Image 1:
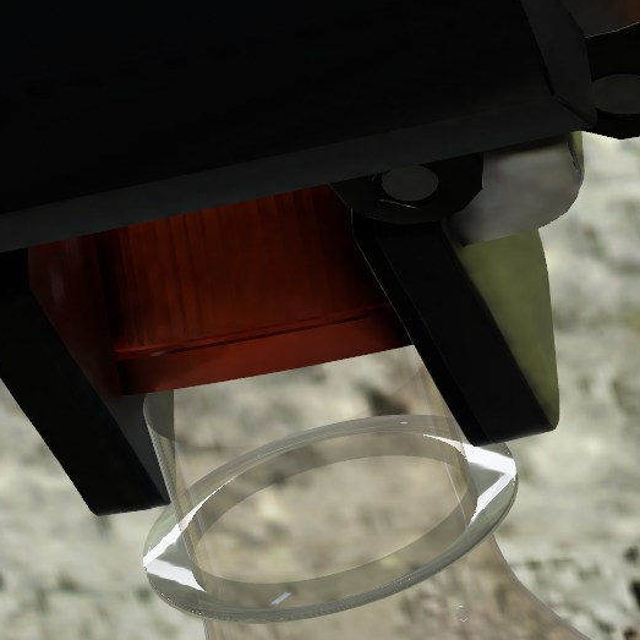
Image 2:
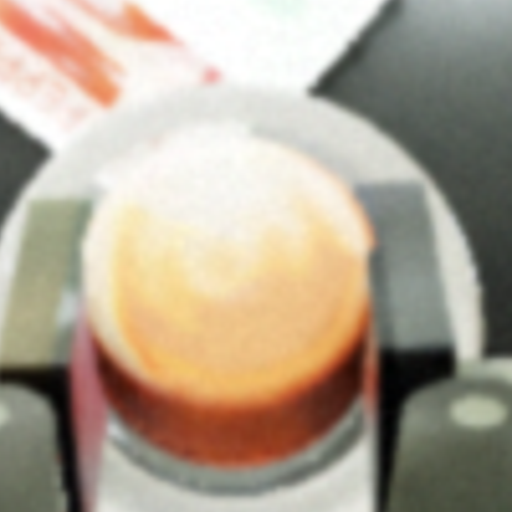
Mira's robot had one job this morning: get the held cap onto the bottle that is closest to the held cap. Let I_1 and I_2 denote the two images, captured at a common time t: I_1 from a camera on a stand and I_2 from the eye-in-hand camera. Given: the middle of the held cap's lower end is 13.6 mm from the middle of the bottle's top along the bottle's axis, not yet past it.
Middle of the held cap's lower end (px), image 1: (292, 362)
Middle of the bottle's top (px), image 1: (326, 505)
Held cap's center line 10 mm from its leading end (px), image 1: (270, 245)
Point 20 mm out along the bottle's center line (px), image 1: (264, 300)
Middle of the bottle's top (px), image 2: (228, 338)
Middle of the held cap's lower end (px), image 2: (232, 333)
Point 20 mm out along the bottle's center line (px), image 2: (225, 340)
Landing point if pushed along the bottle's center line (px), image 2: (233, 332)
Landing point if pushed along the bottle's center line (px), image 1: (333, 501)
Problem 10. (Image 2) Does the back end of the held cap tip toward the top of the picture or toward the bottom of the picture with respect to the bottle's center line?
Up
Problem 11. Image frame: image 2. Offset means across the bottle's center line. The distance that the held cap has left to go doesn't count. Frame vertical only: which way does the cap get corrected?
Toward the bottom
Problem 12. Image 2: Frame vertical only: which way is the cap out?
Toward the top
